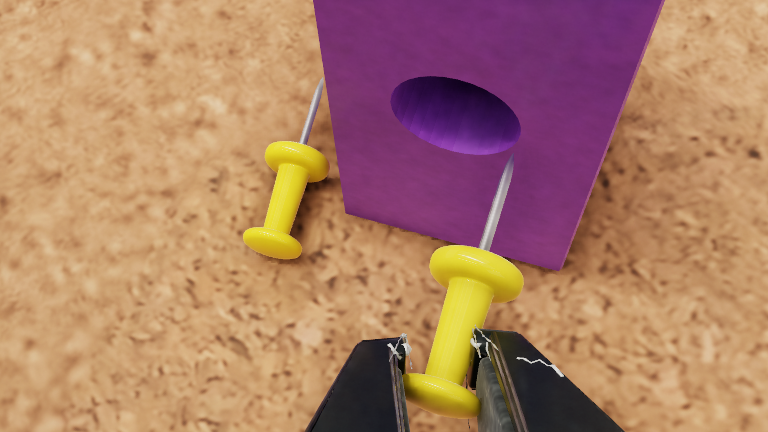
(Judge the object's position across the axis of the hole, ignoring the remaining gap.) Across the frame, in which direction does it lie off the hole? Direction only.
right
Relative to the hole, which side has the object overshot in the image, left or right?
Right
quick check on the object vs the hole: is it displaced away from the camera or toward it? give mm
toward the camera, 2 mm
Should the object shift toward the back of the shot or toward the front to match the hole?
Toward the back
